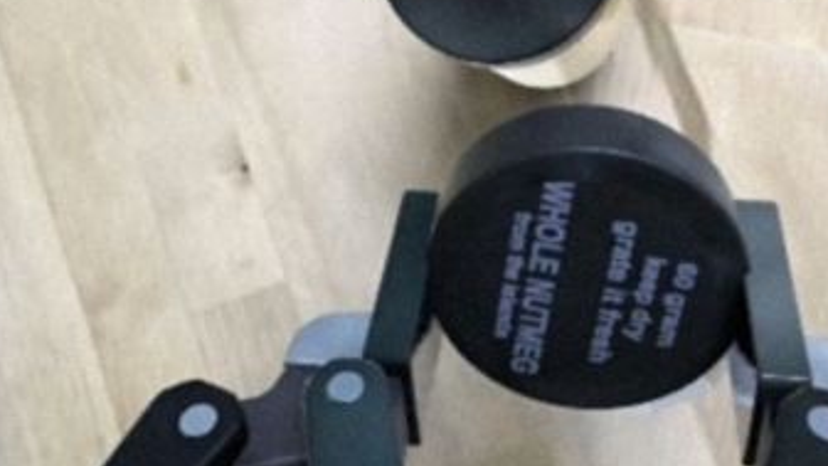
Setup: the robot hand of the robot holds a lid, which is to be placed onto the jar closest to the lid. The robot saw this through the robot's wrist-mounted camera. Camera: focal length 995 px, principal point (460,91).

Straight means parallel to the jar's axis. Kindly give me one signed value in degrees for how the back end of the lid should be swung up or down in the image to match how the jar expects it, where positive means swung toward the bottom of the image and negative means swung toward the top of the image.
-31°
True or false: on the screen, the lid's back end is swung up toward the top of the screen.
False
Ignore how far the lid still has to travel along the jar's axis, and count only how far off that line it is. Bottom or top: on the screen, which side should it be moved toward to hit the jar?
bottom
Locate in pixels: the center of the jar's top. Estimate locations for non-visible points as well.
(631,290)
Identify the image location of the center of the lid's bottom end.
(584,238)
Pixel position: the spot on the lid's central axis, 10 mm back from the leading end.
(584,275)
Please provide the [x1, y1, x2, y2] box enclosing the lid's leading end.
[435, 103, 740, 356]
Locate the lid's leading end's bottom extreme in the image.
(586,356)
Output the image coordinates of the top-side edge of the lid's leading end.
(582,102)
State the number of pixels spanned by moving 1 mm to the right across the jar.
5.6
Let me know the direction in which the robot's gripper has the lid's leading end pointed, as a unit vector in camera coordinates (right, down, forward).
[0.11, -0.45, 0.89]
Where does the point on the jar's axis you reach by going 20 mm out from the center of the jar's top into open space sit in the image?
(629,306)
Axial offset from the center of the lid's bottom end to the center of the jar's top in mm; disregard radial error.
Can't tell exactly when looking along the axis: about 11 to 30 mm. A look from the side would settle it.
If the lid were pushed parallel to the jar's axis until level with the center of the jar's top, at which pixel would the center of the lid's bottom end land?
(591,230)
